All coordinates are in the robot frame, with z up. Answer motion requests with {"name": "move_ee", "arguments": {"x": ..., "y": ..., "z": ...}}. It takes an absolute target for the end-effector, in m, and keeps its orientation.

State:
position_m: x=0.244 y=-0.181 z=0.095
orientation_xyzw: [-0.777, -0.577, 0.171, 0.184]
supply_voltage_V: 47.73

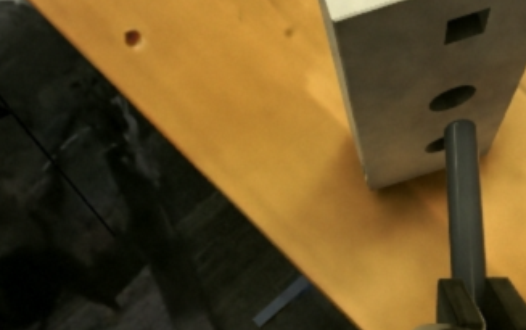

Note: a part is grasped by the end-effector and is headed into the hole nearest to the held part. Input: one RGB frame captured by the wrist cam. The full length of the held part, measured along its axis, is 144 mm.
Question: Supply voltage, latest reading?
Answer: 47.73 V
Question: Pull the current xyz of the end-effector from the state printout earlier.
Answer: x=0.244 y=-0.181 z=0.095
